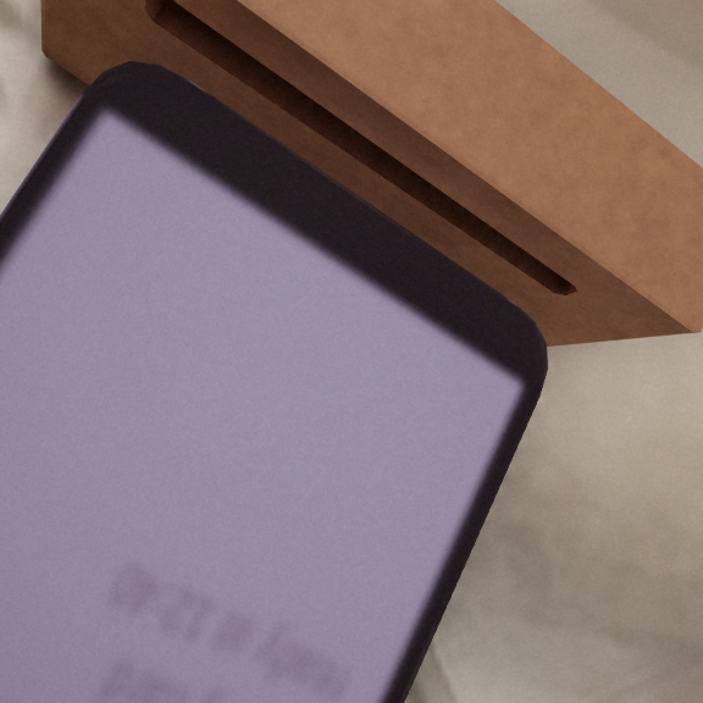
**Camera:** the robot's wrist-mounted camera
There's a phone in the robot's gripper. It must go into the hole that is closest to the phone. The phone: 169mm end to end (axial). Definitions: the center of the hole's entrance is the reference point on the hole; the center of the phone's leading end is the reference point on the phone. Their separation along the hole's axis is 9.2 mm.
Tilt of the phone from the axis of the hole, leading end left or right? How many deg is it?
0 degrees
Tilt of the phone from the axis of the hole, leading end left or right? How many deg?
0 degrees
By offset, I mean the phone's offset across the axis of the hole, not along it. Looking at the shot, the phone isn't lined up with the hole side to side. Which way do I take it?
Left
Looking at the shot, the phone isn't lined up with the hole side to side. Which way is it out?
Right
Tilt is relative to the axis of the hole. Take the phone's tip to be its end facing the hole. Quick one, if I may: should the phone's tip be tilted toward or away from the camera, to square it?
Toward
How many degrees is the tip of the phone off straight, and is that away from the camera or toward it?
2°, away from the camera
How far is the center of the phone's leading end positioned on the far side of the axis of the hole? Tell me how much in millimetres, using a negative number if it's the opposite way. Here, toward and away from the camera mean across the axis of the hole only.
-5
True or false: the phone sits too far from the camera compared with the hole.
False
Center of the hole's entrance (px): [372, 159]
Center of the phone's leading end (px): [358, 203]
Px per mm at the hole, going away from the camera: 3.1
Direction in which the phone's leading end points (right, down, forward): [0.46, -0.86, 0.23]
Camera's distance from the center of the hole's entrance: 11.8 cm
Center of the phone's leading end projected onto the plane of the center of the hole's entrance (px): [387, 150]
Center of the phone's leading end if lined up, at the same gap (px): [343, 210]
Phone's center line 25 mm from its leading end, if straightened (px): [272, 359]
